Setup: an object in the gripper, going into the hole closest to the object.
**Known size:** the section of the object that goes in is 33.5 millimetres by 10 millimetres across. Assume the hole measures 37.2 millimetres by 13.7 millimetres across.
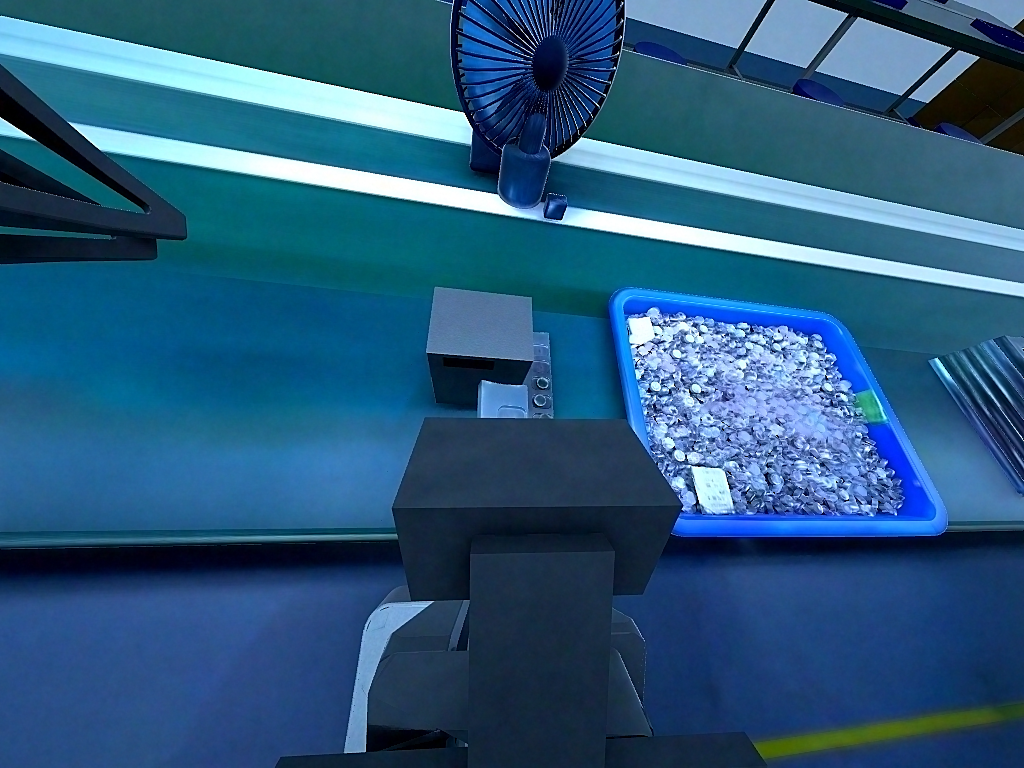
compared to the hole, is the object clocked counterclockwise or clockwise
clockwise

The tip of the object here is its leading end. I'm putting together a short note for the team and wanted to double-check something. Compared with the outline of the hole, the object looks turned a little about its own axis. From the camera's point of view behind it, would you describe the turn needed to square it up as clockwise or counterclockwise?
Counterclockwise

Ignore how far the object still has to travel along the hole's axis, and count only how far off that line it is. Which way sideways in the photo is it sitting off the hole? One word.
right

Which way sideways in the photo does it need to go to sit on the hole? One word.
left

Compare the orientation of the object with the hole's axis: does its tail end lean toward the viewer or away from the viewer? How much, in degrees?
1 deg away
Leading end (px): (502, 385)
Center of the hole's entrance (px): (469, 363)
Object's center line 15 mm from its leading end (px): (502, 405)
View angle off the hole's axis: 62 deg
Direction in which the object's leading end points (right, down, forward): [-0.01, -0.92, 0.40]

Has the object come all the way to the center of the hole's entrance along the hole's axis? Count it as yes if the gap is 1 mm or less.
No
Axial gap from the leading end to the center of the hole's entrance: 16.5 mm
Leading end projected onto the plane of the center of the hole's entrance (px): (503, 364)
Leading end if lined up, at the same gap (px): (467, 384)
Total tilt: 1 deg
